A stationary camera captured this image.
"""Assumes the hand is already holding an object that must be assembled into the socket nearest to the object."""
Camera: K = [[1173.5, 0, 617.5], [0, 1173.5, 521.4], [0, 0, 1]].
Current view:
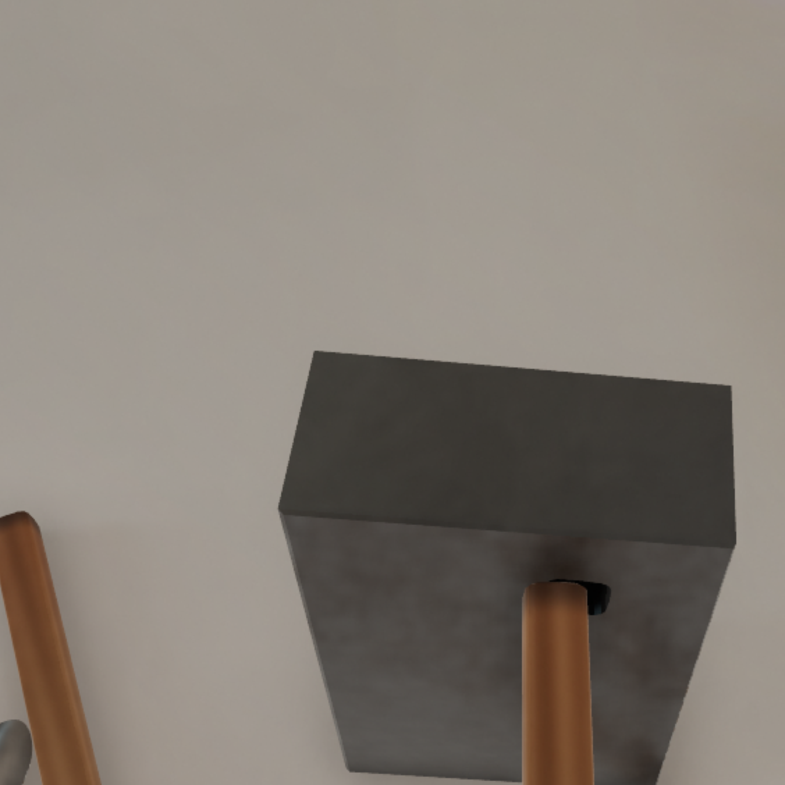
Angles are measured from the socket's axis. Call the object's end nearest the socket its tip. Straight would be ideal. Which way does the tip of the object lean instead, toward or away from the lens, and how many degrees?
Toward the lens, 2°
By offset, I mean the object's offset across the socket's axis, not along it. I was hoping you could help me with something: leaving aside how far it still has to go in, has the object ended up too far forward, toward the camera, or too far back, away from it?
forward
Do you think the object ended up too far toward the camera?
Yes
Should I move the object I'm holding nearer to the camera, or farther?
I should move it farther.
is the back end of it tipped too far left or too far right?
right
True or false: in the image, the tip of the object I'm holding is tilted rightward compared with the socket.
False
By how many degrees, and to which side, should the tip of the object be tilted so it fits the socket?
4° to the right
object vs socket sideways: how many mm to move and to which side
3 mm, right
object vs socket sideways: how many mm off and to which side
3 mm, left
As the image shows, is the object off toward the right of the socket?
No
